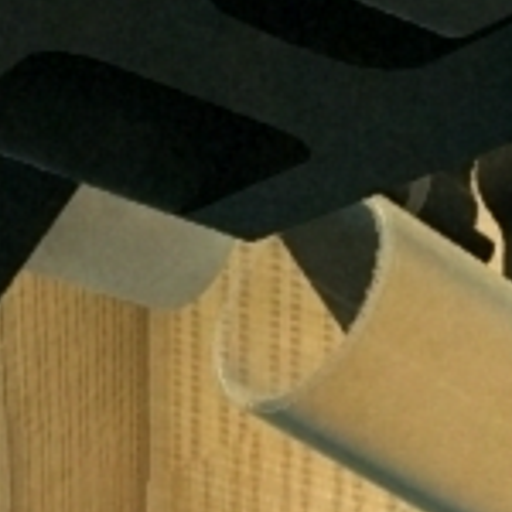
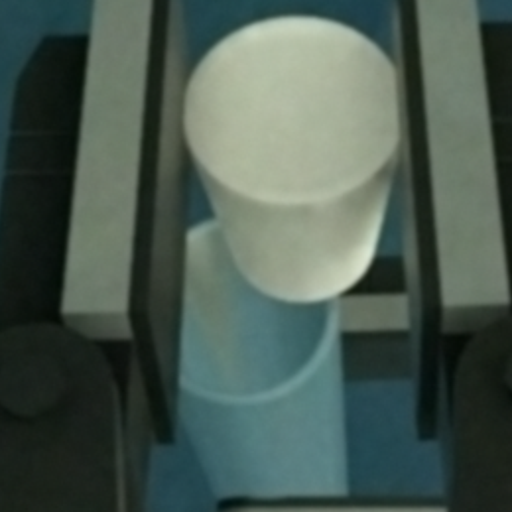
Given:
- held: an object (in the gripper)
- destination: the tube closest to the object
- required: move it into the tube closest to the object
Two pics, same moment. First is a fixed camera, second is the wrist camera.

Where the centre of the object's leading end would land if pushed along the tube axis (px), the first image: [251, 259]
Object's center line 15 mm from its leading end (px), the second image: [298, 167]
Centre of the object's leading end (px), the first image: [206, 231]
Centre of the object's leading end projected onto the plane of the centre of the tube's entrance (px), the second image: [304, 254]
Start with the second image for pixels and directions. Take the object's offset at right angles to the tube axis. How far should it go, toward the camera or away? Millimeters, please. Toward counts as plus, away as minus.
+4.4 mm
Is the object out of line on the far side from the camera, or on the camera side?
On the far side from the camera, 4.4 mm.
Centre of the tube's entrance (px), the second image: [239, 305]
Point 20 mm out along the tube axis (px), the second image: [226, 246]
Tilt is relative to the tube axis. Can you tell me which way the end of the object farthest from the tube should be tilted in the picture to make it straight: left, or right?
Left
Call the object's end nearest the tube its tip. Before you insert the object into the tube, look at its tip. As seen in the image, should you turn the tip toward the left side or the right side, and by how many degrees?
The right side, 2 degrees
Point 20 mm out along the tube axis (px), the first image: [107, 176]
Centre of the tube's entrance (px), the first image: [294, 292]
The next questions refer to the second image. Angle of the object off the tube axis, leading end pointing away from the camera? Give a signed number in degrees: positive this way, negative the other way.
-9
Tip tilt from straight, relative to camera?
9° toward the camera.
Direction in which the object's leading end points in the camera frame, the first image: [0.86, 0.36, 0.37]
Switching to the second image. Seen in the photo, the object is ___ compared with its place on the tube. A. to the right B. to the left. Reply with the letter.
A
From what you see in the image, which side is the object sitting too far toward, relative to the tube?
The right
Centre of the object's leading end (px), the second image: [302, 239]
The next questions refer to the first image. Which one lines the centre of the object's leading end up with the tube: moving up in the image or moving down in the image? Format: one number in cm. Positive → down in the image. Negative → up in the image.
+0.05
